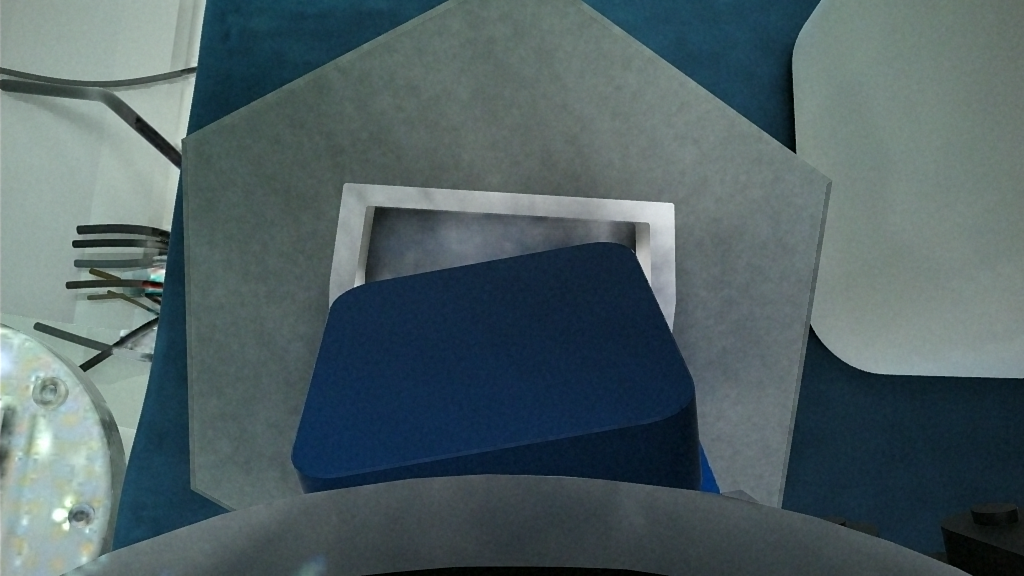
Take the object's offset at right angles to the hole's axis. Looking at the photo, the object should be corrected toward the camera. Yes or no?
Yes

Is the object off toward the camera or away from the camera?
away from the camera

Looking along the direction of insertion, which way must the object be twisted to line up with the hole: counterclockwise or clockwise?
clockwise

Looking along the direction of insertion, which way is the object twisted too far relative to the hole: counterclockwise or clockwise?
counterclockwise

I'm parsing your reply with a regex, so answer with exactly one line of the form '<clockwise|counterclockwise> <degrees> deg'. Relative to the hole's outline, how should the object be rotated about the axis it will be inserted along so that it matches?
clockwise 14 deg

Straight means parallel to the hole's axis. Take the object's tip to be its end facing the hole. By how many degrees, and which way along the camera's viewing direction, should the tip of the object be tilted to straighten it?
13° away from the camera

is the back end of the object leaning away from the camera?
yes
